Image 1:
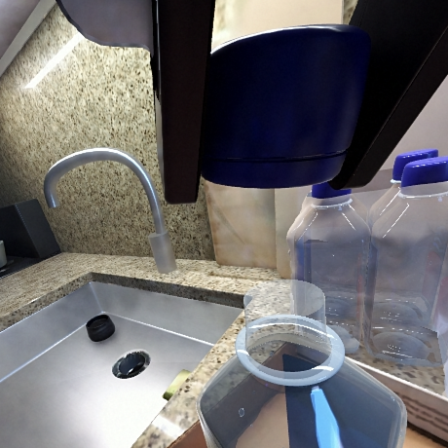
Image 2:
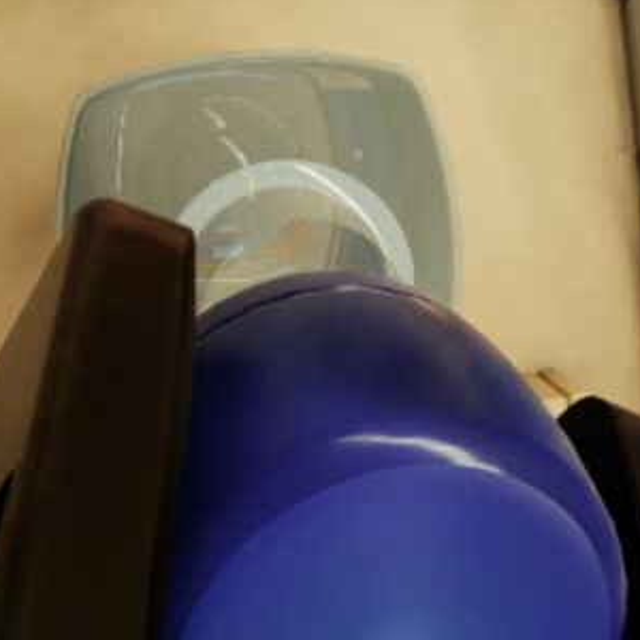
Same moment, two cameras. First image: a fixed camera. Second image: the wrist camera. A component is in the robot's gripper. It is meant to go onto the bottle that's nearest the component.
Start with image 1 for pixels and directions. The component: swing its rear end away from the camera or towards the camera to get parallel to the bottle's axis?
Away
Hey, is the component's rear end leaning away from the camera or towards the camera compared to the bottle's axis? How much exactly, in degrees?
5.0° towards
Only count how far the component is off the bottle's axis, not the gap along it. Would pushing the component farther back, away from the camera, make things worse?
No
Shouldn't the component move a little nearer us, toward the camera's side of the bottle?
No
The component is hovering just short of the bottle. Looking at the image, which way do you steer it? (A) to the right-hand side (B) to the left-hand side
A
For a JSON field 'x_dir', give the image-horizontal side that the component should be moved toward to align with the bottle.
right
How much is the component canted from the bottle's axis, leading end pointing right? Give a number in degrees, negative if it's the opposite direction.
-11.8
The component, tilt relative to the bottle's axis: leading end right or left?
Left
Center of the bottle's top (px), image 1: (282, 296)
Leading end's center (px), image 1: (264, 173)
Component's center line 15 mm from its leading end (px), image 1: (274, 93)
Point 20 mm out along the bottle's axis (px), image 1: (277, 233)
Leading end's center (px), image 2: (313, 453)
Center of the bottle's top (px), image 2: (306, 324)
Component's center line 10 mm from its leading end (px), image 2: (346, 535)
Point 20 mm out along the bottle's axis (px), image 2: (336, 374)
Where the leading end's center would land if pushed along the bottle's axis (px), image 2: (265, 337)
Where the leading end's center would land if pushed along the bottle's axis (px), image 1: (275, 304)
